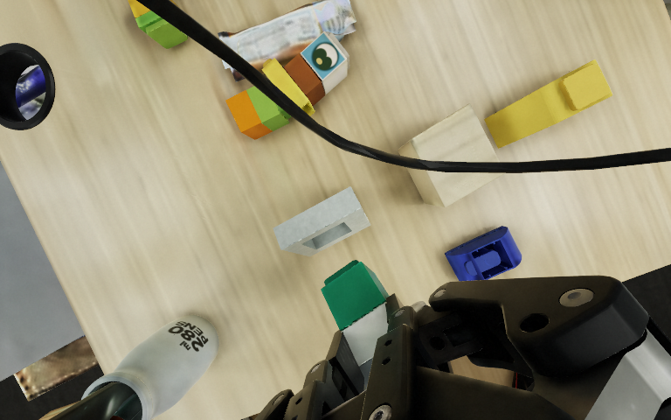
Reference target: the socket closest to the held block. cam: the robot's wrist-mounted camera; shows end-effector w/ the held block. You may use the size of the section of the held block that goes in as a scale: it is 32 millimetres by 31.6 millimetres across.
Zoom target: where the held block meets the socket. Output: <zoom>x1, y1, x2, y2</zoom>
<zoom>230, 190, 430, 390</zoom>
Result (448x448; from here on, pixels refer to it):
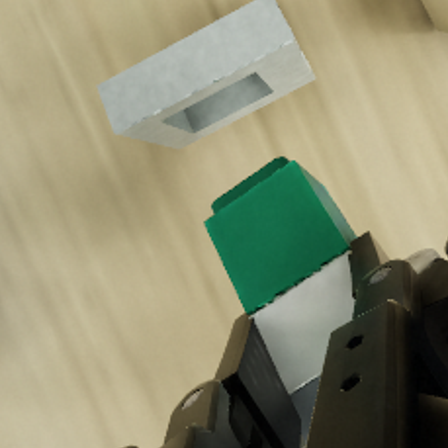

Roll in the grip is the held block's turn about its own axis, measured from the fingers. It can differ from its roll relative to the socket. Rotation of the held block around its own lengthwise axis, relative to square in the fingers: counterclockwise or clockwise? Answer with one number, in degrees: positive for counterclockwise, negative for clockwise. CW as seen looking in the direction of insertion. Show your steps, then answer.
Across its leading end, its midline runs from (225, 213) to (295, 164)
Square in the fingers, that would run from (224, 213) to (295, 164)
So it's rolled about 1° counterclockwise
So: 1

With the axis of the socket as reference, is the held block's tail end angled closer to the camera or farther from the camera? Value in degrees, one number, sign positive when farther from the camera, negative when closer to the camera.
-15

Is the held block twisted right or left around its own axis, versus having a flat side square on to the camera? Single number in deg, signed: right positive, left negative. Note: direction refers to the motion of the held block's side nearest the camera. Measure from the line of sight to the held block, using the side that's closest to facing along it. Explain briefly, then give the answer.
Across its leading end, its midline runs from (225, 213) to (295, 164)
Square to the camera, that would run from (222, 210) to (297, 167)
So it's rolled about 13° left
So: -13

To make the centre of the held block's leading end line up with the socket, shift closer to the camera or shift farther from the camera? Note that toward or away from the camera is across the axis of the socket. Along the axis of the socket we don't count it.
farther

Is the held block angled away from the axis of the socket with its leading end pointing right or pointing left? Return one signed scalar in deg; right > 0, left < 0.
-4

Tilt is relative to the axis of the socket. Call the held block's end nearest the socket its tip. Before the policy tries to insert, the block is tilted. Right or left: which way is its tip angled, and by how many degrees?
Left, 4 degrees

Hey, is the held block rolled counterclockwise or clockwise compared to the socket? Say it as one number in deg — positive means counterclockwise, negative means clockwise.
3

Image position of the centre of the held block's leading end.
(260, 188)

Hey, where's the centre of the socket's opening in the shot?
(221, 105)

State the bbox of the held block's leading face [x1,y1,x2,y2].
[206, 153, 307, 219]

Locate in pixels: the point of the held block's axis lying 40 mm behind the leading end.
(329, 315)

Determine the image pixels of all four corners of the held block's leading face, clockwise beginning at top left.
(206, 205), (280, 153), (307, 174), (241, 219)

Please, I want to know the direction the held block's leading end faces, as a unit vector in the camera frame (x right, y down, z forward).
[-0.44, -0.69, 0.57]

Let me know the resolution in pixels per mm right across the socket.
2.8

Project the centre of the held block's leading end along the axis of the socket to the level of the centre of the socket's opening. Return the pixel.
(217, 95)
